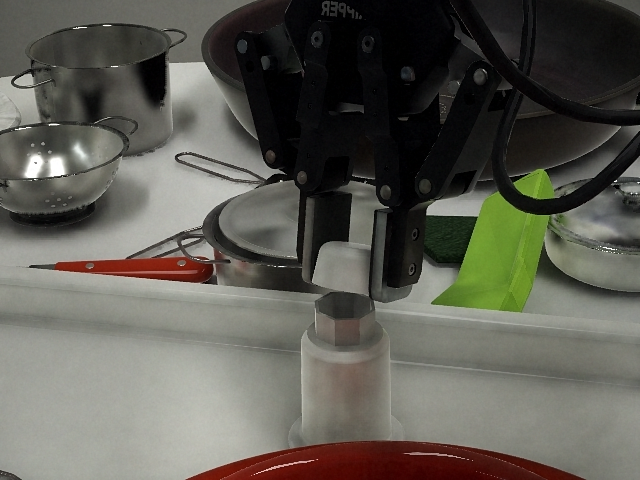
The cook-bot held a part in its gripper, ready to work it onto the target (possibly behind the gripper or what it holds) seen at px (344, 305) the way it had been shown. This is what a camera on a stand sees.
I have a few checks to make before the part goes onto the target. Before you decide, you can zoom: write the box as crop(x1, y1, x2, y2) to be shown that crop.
crop(290, 230, 410, 350)
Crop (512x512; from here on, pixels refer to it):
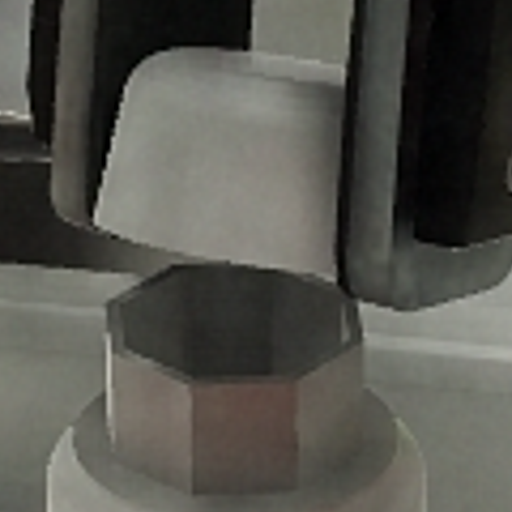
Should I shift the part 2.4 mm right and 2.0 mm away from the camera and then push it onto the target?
No. That move goes the wrong way. Tilt the part's back end 9° left and 20° towards the camera, pivoting on its lower end. Shift the part 2.4 mm left and 2.0 mm away from the camera. Then guide it straight on.
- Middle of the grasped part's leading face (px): [257, 243]
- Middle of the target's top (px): [233, 321]
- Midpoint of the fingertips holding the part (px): [287, 253]
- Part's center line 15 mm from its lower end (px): [280, 90]
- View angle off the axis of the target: 61°
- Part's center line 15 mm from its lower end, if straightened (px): [256, 104]
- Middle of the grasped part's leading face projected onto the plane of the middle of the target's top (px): [258, 331]
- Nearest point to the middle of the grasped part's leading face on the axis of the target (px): [232, 234]
